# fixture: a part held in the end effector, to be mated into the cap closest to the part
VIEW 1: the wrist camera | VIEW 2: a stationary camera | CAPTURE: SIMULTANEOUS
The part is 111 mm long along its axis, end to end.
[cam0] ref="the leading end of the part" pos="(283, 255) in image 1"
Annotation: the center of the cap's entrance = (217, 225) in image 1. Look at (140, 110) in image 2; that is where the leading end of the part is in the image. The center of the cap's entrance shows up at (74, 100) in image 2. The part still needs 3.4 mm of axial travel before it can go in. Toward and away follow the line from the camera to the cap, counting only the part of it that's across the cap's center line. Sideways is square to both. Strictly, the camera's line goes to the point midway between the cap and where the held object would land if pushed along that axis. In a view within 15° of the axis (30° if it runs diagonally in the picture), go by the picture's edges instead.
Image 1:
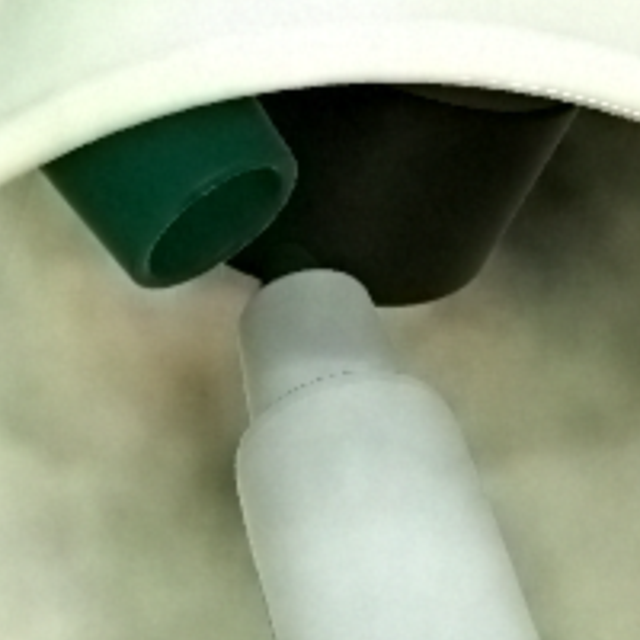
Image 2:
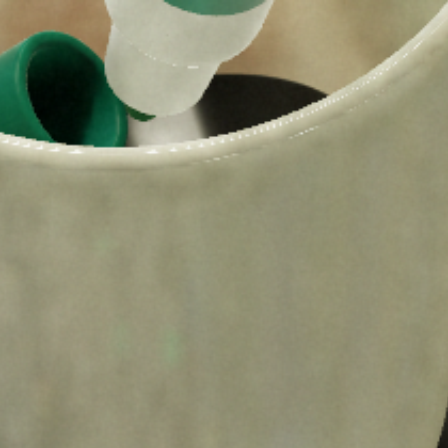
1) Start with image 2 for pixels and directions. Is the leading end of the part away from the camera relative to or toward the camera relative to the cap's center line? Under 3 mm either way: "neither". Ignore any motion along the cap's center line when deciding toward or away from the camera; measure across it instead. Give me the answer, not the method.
Away

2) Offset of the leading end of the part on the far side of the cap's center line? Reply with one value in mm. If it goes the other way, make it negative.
+4.3

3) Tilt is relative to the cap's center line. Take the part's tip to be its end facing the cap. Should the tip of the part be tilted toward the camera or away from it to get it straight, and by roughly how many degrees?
Toward the camera, 20°

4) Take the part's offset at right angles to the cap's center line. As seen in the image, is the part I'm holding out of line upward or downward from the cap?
downward

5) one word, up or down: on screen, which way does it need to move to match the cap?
up

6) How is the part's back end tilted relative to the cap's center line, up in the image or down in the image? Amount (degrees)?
Up, 20°

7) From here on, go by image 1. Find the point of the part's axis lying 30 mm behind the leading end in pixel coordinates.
(370, 535)

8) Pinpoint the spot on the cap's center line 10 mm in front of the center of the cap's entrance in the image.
(284, 320)

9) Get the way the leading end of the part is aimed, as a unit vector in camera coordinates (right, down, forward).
[-0.14, -0.77, 0.62]

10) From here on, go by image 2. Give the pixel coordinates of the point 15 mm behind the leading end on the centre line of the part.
(170, 32)

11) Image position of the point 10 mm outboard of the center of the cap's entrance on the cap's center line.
(134, 60)

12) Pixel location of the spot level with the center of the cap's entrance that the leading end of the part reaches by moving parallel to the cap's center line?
(120, 123)

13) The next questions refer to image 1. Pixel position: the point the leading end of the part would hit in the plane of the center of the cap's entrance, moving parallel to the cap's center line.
(261, 224)

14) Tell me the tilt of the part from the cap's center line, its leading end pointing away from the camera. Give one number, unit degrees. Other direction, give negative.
+25

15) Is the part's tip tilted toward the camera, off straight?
No.

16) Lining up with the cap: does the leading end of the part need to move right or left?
Left

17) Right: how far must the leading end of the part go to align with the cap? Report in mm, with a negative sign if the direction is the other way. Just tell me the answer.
-3.0
